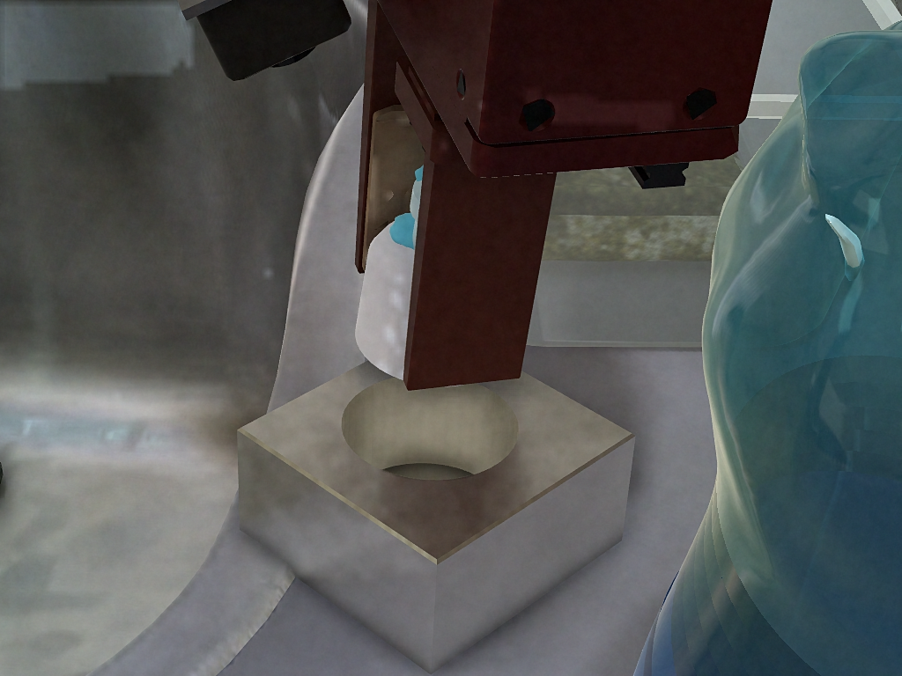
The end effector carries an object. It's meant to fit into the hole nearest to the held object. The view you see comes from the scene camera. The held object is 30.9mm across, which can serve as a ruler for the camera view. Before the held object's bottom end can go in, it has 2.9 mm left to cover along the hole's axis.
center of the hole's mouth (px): (430, 424)
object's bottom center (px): (428, 340)
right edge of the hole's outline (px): (519, 429)
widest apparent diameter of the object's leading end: 148 px
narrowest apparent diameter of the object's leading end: 86 px
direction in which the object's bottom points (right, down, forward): [-0.15, 0.80, 0.58]
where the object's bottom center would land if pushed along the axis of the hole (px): (428, 352)
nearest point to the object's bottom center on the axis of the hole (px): (430, 413)
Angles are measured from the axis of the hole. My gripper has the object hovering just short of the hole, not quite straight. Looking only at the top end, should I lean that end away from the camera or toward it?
Away from the camera.
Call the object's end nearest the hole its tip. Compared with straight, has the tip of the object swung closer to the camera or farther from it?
farther
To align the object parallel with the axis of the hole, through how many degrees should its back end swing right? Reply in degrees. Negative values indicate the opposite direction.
-6
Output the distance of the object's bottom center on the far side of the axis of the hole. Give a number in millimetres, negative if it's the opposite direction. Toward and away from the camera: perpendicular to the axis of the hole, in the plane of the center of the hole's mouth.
25.6
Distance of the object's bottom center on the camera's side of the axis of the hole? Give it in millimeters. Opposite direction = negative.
-25.6
